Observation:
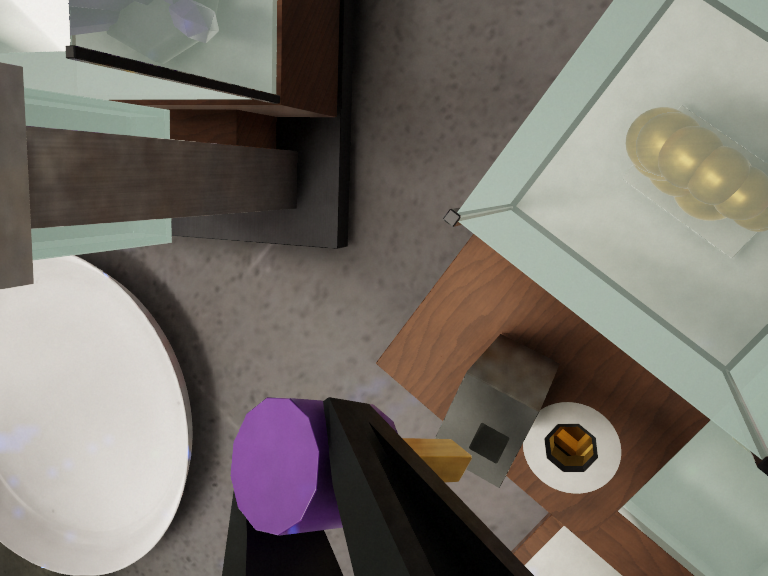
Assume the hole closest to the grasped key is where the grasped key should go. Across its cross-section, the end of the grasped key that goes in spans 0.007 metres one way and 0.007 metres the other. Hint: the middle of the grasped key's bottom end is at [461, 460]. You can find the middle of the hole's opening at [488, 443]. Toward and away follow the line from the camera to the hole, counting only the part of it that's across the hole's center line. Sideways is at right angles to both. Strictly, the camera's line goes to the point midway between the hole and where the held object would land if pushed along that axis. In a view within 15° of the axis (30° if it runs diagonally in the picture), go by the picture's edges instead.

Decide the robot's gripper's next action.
Swing the grasped key's rear end 27° to the right and 6° away from the viewer, pivoting on its leading end. Shift the grasped key 3 mm to the right and 1 mm away from the viewer. Then slide it straight in.
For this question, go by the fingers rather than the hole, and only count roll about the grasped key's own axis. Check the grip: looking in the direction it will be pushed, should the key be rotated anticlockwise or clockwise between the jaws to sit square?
It should be rotated clockwise between the jaws.
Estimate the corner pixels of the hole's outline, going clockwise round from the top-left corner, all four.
[481, 422], [510, 438], [496, 464], [468, 448]
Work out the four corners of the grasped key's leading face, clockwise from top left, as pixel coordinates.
[458, 442], [476, 456], [464, 478], [447, 463]
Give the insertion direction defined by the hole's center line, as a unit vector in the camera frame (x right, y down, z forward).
[0.35, -0.14, 0.93]
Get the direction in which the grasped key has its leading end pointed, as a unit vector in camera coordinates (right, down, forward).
[0.64, 0.18, 0.74]
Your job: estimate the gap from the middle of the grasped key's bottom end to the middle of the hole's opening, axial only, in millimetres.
19 mm
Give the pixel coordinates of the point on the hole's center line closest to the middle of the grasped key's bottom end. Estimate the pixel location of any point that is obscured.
[472, 472]
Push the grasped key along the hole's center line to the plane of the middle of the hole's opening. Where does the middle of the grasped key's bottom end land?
[479, 432]
